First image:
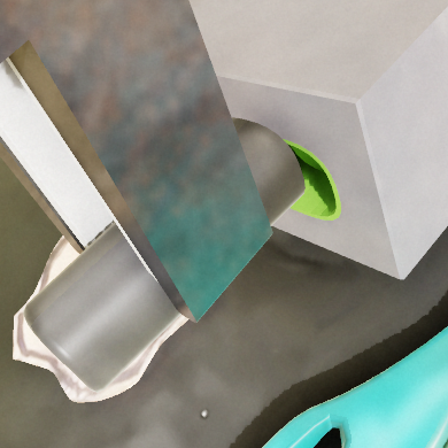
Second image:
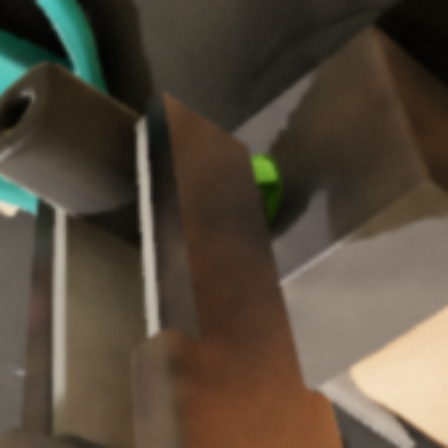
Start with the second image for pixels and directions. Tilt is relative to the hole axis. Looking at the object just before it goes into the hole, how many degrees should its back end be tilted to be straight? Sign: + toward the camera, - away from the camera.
-2°

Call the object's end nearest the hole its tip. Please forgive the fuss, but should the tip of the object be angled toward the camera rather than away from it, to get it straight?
Yes

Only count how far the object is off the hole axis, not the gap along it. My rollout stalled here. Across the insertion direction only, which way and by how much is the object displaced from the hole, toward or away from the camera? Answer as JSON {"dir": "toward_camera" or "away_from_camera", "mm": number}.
{"dir": "toward_camera", "mm": 7.2}

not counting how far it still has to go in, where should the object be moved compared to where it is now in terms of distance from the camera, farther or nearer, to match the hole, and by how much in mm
farther, 7.2 mm

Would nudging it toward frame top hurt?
No
